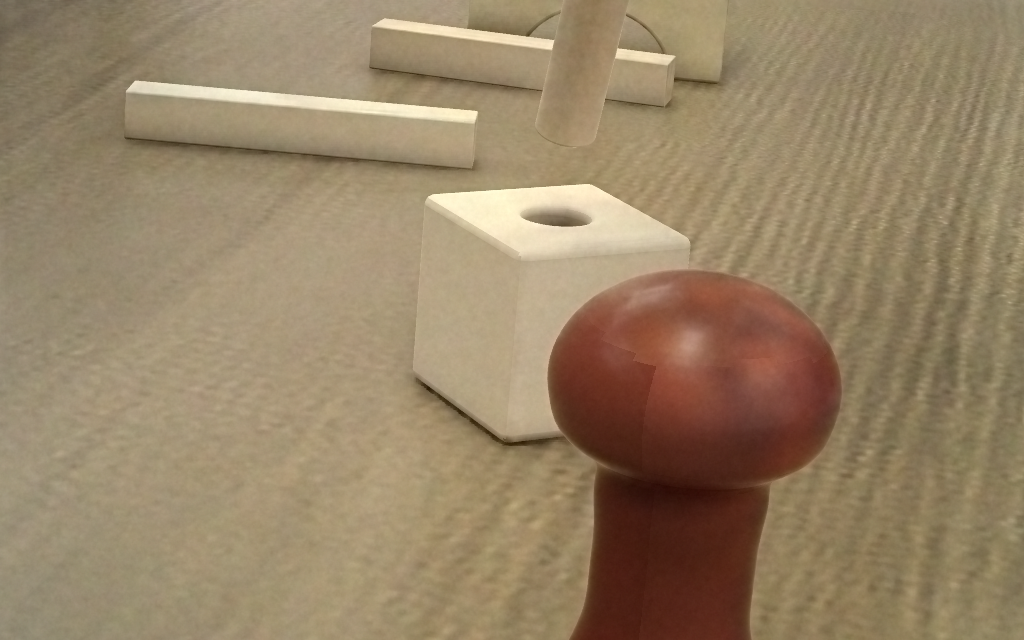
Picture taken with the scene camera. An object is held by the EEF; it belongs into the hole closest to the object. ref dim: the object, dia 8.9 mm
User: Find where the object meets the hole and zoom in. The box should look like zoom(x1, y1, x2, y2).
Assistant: zoom(360, 0, 720, 360)
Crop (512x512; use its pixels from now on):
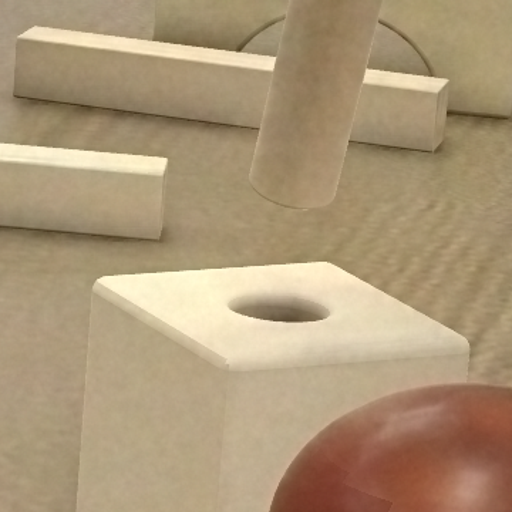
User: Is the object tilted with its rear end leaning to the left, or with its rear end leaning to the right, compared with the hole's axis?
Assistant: Right
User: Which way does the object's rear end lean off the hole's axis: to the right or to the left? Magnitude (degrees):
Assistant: 7° right
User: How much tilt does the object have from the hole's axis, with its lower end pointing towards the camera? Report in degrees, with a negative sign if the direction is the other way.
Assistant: -15
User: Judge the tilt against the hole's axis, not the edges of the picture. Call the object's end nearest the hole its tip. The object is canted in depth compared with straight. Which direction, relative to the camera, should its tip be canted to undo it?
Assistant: Toward the camera
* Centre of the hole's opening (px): [279, 305]
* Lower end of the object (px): [291, 188]
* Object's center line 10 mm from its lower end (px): [312, 101]
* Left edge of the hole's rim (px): [228, 300]
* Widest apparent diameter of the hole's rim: 101 px
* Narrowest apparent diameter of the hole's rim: 27 px
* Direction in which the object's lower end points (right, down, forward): [-0.19, 0.81, 0.55]
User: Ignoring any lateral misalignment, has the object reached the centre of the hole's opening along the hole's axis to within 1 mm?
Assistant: No
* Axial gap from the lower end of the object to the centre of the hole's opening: 12.3 mm
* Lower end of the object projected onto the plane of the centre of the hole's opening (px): [280, 306]
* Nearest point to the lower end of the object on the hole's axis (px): [289, 187]
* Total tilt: 17°
